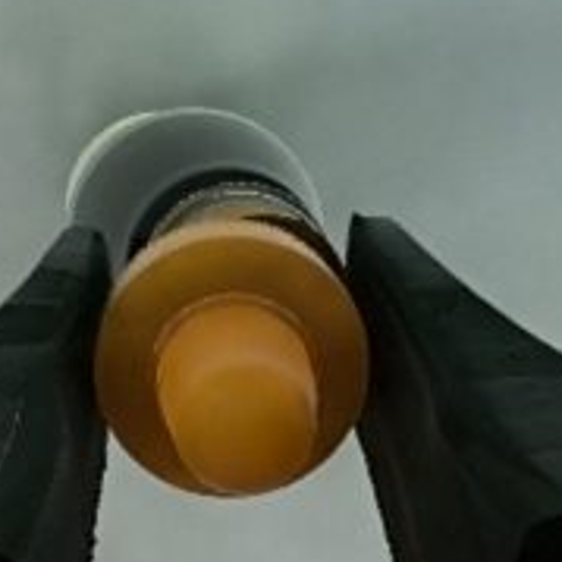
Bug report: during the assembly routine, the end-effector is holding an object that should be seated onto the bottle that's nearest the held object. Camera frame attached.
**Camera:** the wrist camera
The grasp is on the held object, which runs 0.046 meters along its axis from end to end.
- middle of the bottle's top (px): (262, 301)
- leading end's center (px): (226, 341)
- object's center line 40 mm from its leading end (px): (247, 427)
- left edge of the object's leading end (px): (101, 341)
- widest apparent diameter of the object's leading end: 249 px
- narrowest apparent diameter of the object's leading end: 237 px
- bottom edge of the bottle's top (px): (261, 387)
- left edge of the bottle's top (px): (172, 305)
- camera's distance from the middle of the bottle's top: 13.3 cm
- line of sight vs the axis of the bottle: 17°
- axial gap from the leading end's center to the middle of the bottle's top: 13 mm
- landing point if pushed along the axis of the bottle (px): (210, 319)
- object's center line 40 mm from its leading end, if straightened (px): (306, 450)
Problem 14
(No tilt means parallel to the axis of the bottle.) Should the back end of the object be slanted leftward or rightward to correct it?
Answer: It should be slanted rightward.
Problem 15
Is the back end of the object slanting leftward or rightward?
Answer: It slants leftward.
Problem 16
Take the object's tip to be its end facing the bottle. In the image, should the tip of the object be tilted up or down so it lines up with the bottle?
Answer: up
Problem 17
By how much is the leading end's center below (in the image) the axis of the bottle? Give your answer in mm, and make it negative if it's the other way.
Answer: 2
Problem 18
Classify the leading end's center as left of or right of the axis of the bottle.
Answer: left
